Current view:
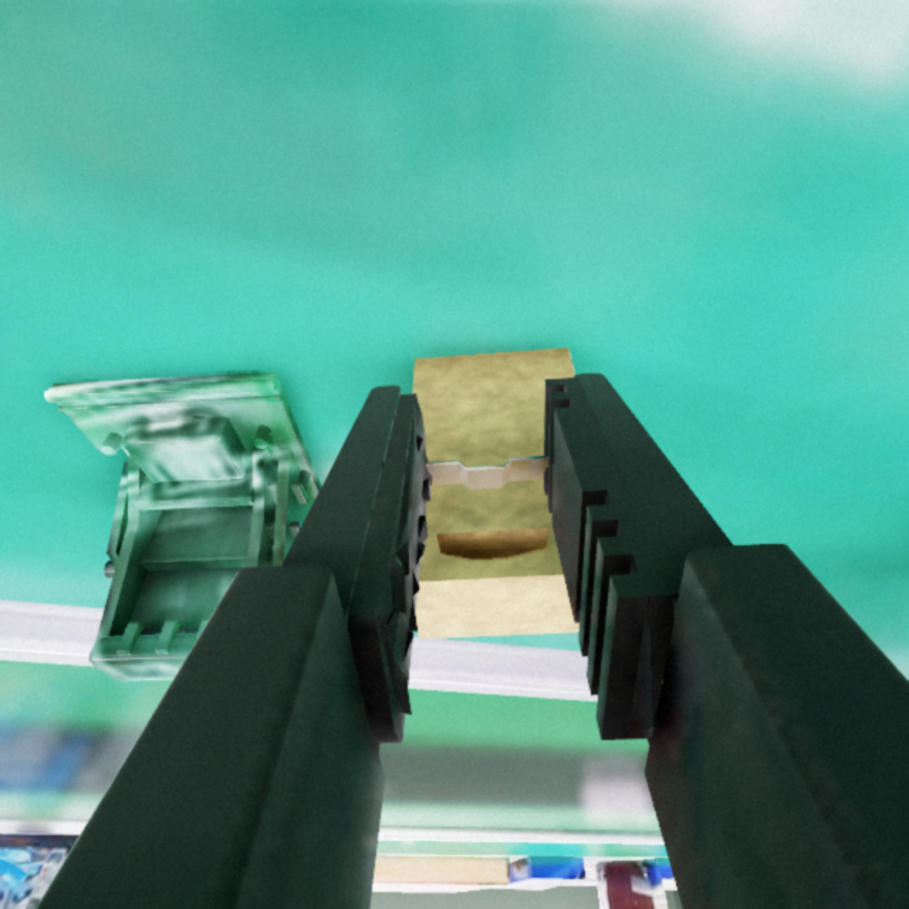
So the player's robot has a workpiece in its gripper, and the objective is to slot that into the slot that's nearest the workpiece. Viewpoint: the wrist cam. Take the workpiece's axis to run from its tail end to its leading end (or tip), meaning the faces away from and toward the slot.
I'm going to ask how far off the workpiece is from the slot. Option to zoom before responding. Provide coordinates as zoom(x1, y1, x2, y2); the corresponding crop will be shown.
zoom(390, 360, 630, 600)
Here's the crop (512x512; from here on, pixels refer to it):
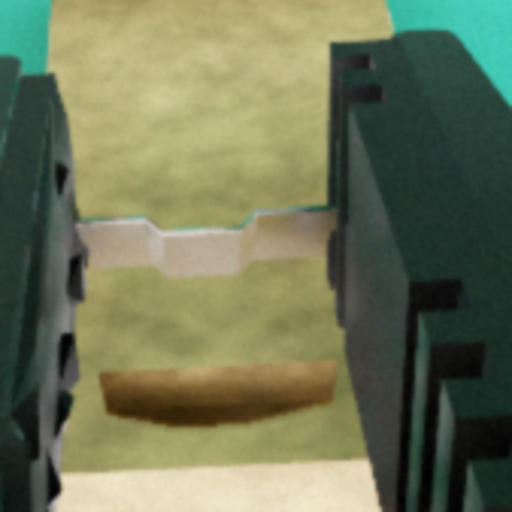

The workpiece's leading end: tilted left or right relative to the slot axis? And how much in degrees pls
left, 1°

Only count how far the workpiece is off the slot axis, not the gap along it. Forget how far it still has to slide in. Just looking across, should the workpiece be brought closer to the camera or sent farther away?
farther away

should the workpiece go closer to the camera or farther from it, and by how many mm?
farther from the camera, 1.7 mm

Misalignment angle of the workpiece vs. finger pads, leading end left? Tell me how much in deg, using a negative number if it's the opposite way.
0

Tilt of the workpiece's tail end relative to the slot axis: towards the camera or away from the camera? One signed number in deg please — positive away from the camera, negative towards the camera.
-23

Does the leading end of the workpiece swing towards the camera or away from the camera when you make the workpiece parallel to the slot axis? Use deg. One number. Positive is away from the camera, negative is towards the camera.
-23

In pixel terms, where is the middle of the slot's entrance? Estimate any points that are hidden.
(219, 395)

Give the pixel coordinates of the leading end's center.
(213, 252)

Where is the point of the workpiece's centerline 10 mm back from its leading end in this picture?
(213, 207)

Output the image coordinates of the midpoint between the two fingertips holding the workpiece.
(209, 166)

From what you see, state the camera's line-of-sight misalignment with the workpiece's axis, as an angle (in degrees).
15°

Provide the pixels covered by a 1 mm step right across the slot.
12.3

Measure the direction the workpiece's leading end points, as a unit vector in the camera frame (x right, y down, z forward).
[0.06, 0.30, 0.95]

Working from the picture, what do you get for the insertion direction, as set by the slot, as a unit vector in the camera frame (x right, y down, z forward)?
[0.08, 0.65, 0.75]

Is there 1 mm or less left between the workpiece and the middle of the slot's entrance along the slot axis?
no

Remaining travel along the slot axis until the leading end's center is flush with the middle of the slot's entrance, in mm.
20.9 mm

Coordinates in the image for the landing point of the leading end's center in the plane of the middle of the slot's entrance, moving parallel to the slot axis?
(221, 413)

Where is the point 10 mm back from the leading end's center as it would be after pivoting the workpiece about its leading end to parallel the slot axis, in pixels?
(207, 149)
